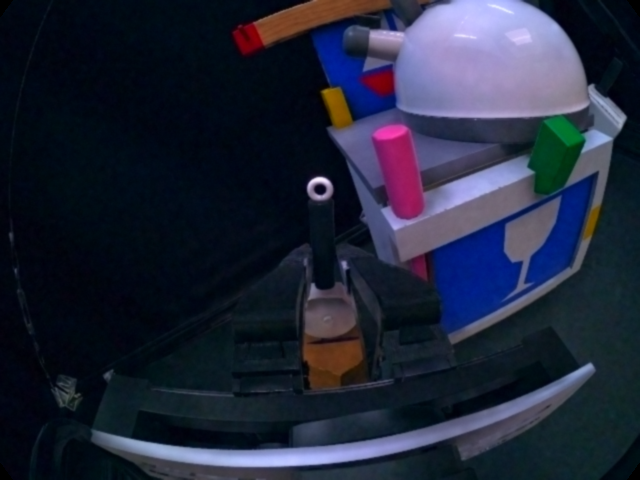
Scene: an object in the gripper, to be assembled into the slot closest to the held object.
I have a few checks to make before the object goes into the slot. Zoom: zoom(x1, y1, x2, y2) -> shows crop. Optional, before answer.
zoom(230, 180, 430, 380)
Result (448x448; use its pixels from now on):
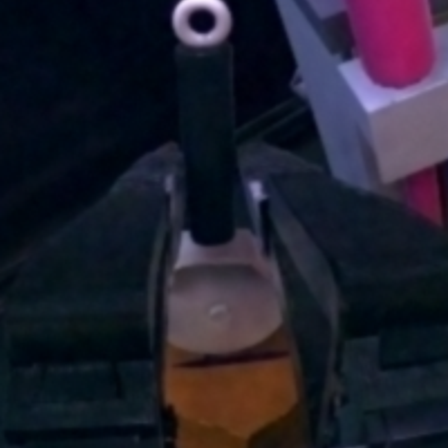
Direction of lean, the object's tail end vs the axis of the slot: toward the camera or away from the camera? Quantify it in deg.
Toward, 1°
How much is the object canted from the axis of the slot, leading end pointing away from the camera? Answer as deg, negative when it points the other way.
1
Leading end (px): [221, 352]
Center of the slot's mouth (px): [235, 359]
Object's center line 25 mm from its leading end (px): [219, 301]
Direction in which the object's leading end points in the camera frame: [0.05, 0.86, 0.51]
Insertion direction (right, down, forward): [0.06, 0.87, 0.49]
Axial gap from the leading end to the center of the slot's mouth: 2.4 mm
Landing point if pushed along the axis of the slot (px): [222, 357]
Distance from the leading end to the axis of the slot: 4.5 mm
